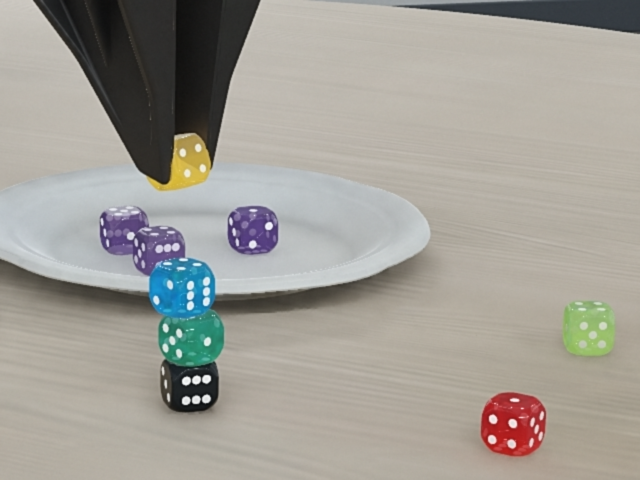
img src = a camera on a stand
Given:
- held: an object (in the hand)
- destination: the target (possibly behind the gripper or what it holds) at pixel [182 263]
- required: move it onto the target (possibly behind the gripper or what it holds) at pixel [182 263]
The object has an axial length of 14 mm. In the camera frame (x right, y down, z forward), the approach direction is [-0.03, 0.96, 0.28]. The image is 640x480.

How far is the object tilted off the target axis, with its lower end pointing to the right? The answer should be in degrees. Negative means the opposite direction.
13.1
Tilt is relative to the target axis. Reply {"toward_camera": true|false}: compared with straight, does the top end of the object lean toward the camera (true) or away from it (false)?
{"toward_camera": false}
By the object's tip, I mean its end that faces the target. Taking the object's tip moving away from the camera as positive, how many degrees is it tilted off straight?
-8.4°
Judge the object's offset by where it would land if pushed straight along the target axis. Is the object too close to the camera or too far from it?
Too far
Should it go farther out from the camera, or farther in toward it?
Farther in toward the camera, 10.8 mm.
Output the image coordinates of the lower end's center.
[182, 186]
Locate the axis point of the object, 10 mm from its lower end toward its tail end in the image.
[174, 151]
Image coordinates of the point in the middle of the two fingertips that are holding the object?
[171, 171]
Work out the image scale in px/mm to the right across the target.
3.6
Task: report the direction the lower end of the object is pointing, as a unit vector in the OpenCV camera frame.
[0.21, 0.97, 0.14]
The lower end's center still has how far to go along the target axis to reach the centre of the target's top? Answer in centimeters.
1.98 cm
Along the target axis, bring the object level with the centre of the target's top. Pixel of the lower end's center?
[181, 253]
